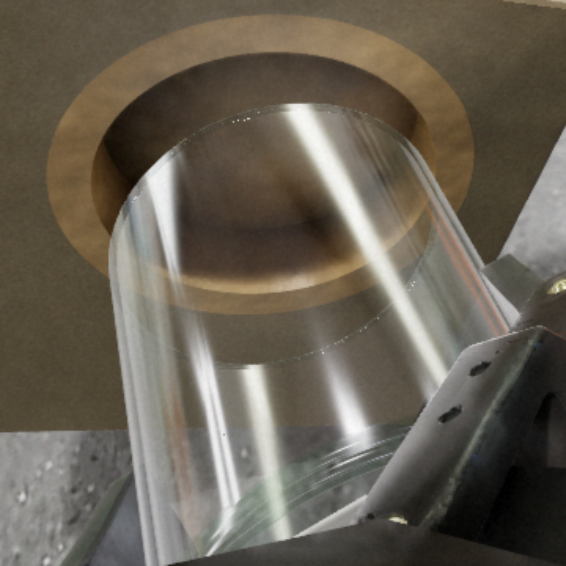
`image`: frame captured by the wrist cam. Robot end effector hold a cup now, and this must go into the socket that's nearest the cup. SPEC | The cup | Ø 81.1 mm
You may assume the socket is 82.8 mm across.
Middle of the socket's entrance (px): (270,188)
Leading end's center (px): (281,244)
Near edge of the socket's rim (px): (257,52)
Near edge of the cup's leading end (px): (264,103)
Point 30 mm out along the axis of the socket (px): (278,287)
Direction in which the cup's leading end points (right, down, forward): [-0.31, -0.51, 0.80]
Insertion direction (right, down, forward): [-0.16, -0.66, 0.73]
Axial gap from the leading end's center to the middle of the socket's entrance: 8.9 mm
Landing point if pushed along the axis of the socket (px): (279,217)
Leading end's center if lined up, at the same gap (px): (272,215)
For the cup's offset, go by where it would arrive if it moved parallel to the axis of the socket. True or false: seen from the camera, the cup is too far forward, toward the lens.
False
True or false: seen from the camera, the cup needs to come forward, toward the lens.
True
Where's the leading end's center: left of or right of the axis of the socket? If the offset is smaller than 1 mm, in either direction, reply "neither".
Right
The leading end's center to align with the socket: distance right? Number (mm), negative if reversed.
-1.6
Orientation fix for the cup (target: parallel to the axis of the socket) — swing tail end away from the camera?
Yes
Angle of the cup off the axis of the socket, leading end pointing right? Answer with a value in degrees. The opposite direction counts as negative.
-8.8
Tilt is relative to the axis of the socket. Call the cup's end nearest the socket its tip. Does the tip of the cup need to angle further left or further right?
Further right
